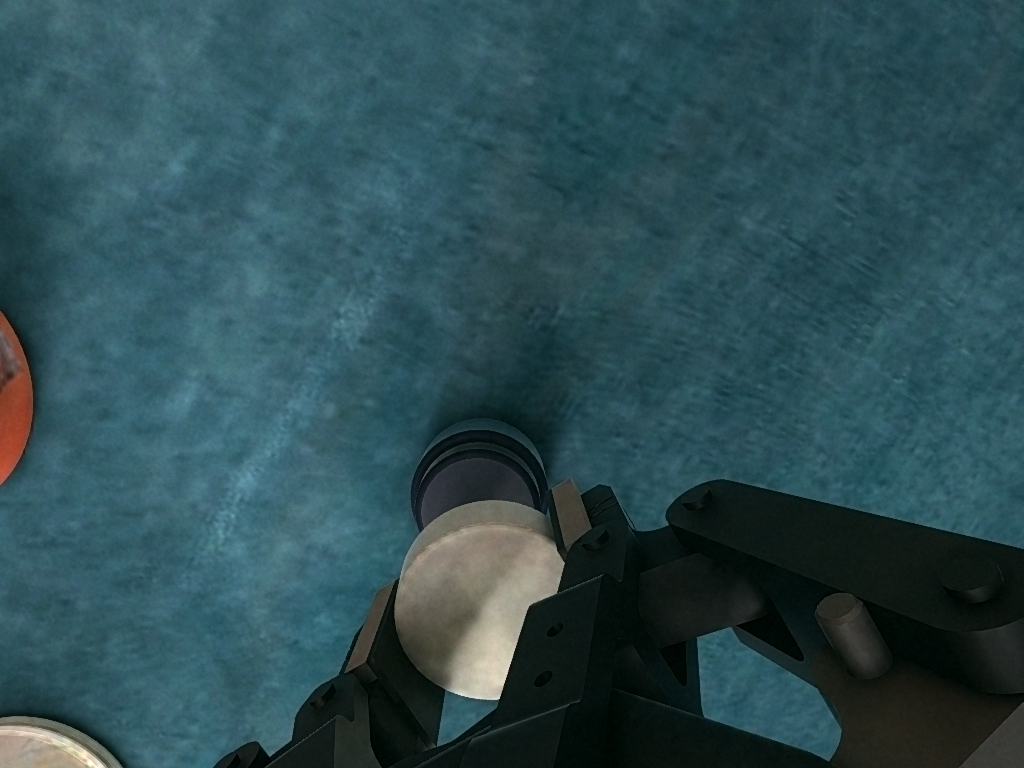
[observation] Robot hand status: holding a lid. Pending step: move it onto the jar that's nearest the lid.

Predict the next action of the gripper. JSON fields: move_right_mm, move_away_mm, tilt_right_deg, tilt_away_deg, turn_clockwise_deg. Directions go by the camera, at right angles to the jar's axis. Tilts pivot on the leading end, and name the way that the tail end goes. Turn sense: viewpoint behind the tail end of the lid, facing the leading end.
{"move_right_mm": -4.9, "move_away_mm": -3.5, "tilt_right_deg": -2, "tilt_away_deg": -5, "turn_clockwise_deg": 0}
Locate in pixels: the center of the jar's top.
[477, 512]
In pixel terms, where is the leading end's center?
[492, 584]
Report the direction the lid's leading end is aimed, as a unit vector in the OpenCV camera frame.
[-0.05, -0.23, 0.97]
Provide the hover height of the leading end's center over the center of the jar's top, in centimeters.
3.6 cm
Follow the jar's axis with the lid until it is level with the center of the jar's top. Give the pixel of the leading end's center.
[494, 526]
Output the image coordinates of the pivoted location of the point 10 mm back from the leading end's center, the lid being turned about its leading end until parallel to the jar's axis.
[491, 605]
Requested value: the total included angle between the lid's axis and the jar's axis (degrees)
5.2°
